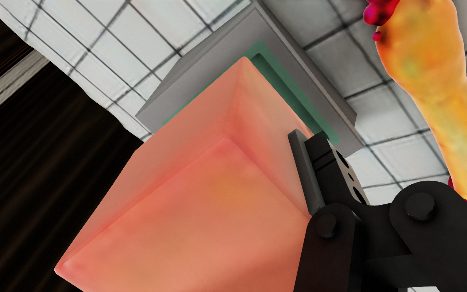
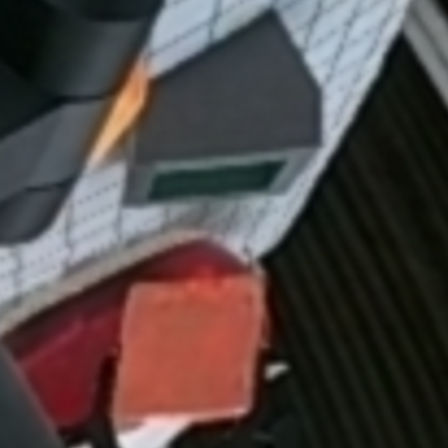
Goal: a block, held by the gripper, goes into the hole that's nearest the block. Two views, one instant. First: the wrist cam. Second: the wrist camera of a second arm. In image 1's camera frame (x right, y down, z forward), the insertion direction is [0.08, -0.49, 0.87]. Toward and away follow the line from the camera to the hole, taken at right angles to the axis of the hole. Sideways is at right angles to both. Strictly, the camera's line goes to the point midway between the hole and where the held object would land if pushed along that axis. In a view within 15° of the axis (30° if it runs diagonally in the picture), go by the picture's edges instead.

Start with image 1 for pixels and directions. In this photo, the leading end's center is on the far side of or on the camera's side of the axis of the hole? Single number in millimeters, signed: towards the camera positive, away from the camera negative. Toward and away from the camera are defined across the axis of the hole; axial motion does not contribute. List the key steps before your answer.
Image 1: leading end at [237, 160], hole at [251, 132]
Image 2: leading end at [193, 288], hole at [215, 181]
Let g be the gap along the axis, d the offset away from image 1's camera, and s the offset to the right in image 1
s ≈ -5.6 mm
In image 1 it looks 13.3 mm out along the axis: 0.45 g + 0.89 d + 0.03 s = 13.3
In image 2 it looks 56.0 mm out along the axis: 0.98 g - 0.13 d - 0.17 s = 56.0
Solving: g = 54.5 mm, d = -12.4 mm
Answer: 12.4

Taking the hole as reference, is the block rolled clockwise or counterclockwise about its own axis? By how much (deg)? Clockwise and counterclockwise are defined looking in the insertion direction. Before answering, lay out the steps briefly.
Across its leading end, its midline runs from [183, 107] to [284, 206]
Matched to the hole, that would run from [184, 106] to [283, 207]
So it's rolled about 1° counterclockwise
Answer: Counterclockwise, 1°

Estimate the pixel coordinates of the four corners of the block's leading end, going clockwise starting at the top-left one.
[133, 151], [244, 53], [345, 169], [232, 238]

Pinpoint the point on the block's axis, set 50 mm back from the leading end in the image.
[228, 240]

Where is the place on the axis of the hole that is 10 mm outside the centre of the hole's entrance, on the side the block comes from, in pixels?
[250, 139]

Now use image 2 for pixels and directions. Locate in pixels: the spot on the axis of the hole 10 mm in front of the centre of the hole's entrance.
[214, 200]

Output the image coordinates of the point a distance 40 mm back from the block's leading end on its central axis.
[183, 363]

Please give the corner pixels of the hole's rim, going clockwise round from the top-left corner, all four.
[156, 171], [289, 158], [268, 189], [146, 200]

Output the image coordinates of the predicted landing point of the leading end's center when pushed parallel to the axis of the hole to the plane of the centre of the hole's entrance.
[203, 187]

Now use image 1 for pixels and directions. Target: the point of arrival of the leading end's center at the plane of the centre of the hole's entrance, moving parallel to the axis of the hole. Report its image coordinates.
[243, 112]

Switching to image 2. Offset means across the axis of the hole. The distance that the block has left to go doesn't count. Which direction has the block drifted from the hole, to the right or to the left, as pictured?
It has drifted to the left.

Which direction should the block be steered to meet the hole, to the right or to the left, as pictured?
It should be steered to the right.
